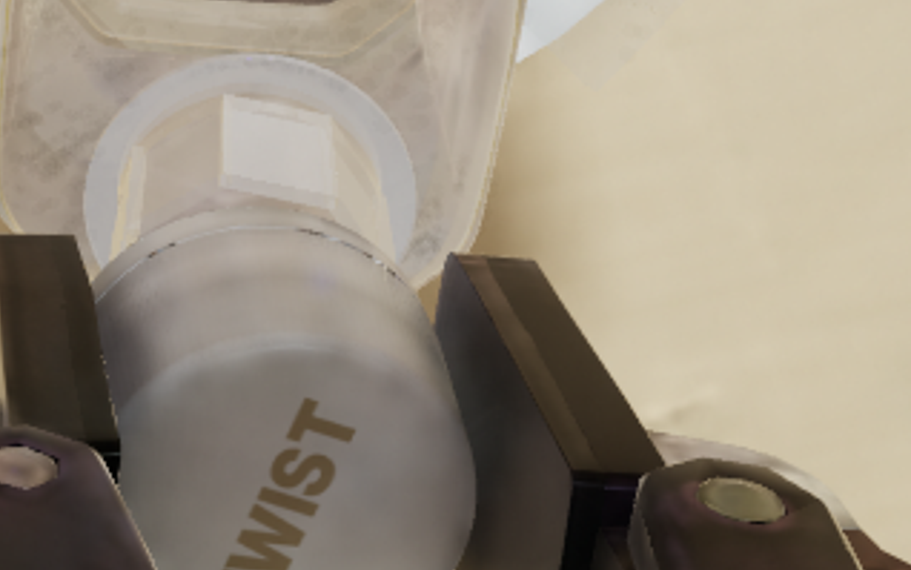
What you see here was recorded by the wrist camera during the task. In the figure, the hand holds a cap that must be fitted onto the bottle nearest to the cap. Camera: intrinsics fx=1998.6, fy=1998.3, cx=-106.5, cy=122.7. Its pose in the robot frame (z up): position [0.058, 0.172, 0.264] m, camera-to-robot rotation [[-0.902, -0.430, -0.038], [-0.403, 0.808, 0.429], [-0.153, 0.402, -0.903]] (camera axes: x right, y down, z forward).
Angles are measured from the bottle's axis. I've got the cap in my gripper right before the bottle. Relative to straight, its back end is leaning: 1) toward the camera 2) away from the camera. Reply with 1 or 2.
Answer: 1

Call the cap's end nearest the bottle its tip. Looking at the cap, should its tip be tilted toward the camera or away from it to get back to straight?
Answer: toward

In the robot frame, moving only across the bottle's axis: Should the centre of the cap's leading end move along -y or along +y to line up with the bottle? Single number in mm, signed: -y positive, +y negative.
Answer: 0

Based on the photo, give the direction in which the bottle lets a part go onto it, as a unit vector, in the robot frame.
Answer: [0.00, 0.00, -1.00]

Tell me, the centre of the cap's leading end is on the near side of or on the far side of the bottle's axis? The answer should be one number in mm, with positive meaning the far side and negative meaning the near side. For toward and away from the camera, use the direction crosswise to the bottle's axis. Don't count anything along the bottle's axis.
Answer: 0

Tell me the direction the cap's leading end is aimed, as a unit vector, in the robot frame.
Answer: [0.10, 0.10, -0.99]

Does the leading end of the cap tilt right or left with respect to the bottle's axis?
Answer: left

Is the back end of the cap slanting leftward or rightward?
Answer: It slants rightward.
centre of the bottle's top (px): [247, 306]
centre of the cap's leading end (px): [244, 377]
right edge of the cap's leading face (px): [434, 367]
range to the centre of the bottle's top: 18.5 cm
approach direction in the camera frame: [0.15, -0.40, 0.90]
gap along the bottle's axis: 12 mm
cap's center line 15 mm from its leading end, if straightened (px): [245, 475]
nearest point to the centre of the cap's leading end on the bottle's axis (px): [247, 375]
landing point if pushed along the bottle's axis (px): [243, 307]
